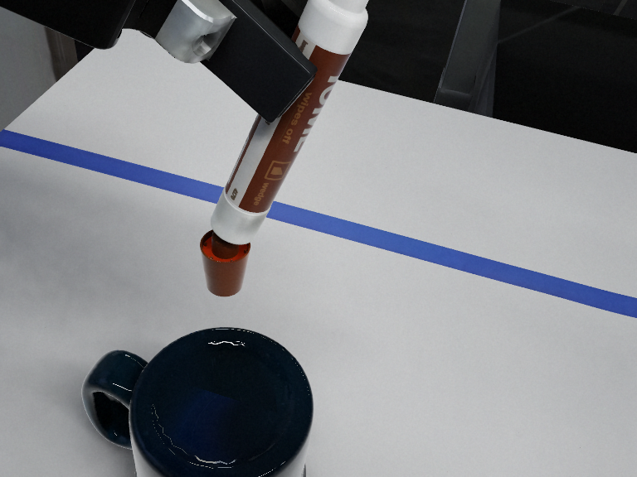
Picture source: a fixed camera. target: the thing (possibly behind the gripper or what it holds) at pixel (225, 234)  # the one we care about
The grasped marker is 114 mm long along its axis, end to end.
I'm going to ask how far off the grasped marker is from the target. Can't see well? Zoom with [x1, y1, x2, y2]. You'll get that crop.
[190, 150, 320, 280]
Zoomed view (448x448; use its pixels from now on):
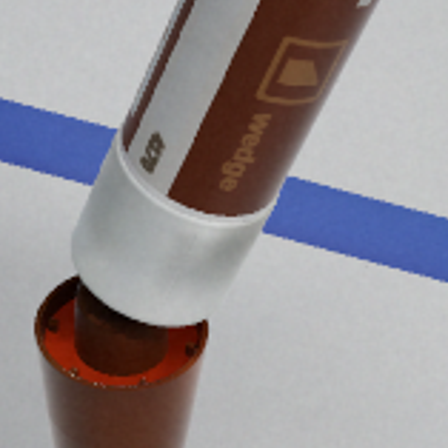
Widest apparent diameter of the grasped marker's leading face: 167 px
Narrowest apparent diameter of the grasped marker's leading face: 110 px
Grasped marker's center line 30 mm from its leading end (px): (248, 61)
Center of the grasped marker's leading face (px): (149, 265)
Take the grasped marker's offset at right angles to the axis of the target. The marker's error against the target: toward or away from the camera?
Away
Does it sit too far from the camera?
Yes.
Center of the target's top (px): (122, 291)
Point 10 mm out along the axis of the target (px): (124, 224)
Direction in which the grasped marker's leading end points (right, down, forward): [-0.41, 0.66, 0.63]
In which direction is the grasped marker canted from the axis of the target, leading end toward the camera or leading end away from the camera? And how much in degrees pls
0°
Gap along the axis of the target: 3.2 mm
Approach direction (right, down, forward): [-0.12, 0.70, 0.71]
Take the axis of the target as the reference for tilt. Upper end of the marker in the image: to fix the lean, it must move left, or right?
left
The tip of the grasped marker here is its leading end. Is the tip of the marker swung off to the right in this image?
No.
